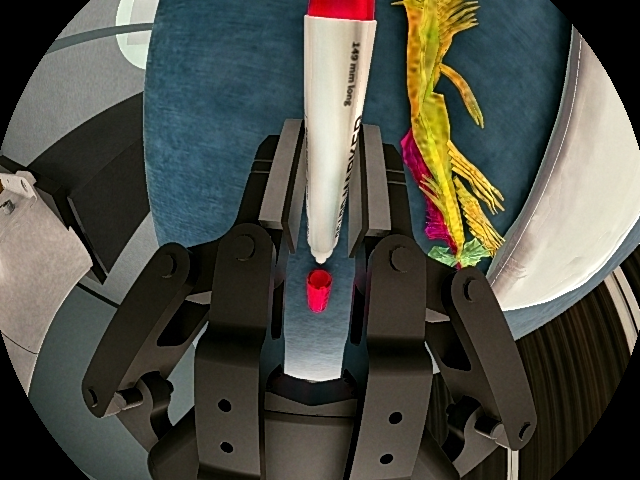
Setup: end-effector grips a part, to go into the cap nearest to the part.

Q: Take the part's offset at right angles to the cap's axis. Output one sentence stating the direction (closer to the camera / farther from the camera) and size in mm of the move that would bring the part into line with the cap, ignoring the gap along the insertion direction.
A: Move it 3 mm closer to the camera.
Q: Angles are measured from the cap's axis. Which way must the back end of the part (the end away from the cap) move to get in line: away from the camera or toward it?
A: Away from the camera
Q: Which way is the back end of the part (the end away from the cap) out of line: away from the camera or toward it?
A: Toward it
